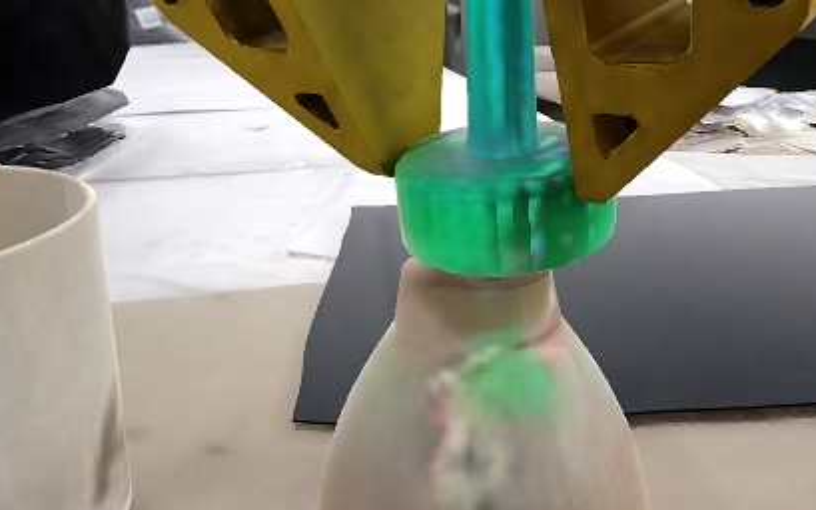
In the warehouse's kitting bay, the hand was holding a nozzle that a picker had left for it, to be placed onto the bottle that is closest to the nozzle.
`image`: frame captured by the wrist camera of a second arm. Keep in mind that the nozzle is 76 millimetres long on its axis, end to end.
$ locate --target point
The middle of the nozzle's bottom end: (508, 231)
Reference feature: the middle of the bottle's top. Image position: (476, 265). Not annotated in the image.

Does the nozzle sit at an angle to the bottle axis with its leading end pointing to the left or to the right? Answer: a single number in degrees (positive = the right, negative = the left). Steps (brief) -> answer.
Leading end at (508, 231)
20 mm back along its center line: (499, 93)
If it were straight, that would be at (508, 90)
The difference has a component of 9.7 px to the left
At about 7.3 px/mm, that's 9.7 / 7.3 = 1.3 mm
Its back end leans asin(1.3 / 20) = 4° that way, so its leading end points to the right
=> 4

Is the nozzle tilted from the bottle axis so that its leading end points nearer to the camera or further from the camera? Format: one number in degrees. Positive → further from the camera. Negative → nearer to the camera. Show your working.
If it were straight, the nozzle would be seen about 73° from end-on
It's seen about 67° from end-on
Its back end leans 73 - 67 = 6° nearer to the camera, so its leading end points further from the camera
=> 6

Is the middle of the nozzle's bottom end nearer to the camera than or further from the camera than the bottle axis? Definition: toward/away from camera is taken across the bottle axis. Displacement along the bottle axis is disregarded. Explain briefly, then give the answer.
Leading end at (508, 231), bottle at (476, 265)
Gap along the axis ≈ 6.9 mm
Pushed straight on, it lands at (508, 275)
Its miss has a component of 10.0 px nearer to the camera
Scale that way ≈ 2.18 px/mm
Offset = 10.0 / 2.18 = 4.6 mm
=> Nearer
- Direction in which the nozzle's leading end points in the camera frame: [0.08, 0.81, 0.58]
